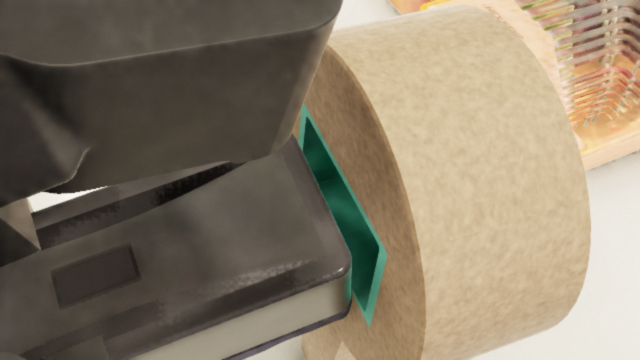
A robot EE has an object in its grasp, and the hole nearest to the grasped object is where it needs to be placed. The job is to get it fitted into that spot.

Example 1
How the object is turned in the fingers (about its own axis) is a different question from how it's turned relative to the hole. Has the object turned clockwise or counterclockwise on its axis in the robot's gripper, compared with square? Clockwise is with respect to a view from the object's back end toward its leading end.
counterclockwise

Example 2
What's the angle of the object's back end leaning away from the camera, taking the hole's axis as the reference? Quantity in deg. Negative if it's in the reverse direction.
8

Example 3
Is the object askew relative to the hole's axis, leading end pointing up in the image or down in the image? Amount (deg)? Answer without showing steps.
up, 5 degrees

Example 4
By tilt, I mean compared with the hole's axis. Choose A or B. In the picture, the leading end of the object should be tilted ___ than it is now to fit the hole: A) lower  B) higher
A

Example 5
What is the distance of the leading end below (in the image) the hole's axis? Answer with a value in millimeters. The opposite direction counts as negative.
0.6

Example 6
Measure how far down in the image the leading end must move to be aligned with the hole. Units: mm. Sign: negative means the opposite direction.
-0.6

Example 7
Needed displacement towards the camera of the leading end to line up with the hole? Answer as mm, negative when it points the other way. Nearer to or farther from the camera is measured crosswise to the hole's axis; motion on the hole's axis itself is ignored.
-0.8

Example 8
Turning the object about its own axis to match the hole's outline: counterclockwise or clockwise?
counterclockwise

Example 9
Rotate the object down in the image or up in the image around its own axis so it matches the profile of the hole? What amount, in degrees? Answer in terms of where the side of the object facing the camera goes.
up, 7 degrees

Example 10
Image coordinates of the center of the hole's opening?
(335,212)

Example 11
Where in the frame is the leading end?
(324,217)

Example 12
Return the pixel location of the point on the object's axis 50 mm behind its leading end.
(152,282)

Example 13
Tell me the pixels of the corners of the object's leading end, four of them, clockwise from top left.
(292,125), (357,264), (355,307), (297,180)

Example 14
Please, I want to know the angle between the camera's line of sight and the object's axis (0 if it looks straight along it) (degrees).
81 degrees

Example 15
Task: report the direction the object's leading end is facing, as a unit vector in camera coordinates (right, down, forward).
[0.93, -0.34, 0.17]

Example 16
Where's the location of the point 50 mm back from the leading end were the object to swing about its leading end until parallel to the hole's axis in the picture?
(148,268)

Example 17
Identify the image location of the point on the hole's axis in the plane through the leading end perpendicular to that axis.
(323,216)
